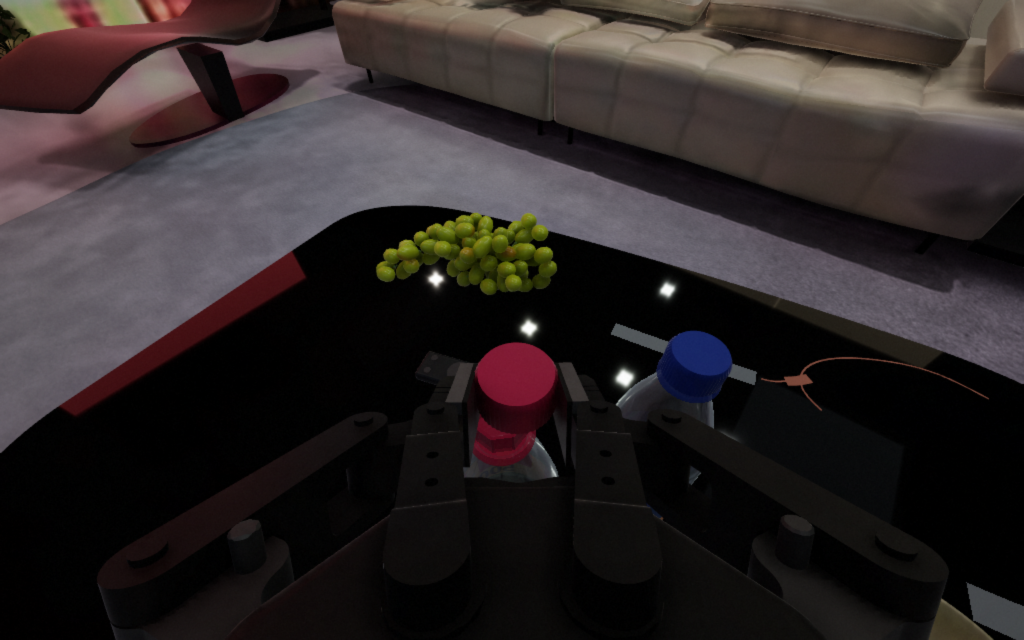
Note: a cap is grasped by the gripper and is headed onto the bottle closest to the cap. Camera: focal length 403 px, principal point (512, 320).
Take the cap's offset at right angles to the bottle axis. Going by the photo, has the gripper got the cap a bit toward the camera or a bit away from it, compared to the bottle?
A bit toward the camera, 6.4 mm.
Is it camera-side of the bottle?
Yes.
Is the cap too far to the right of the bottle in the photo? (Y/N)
Y
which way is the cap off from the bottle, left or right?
right
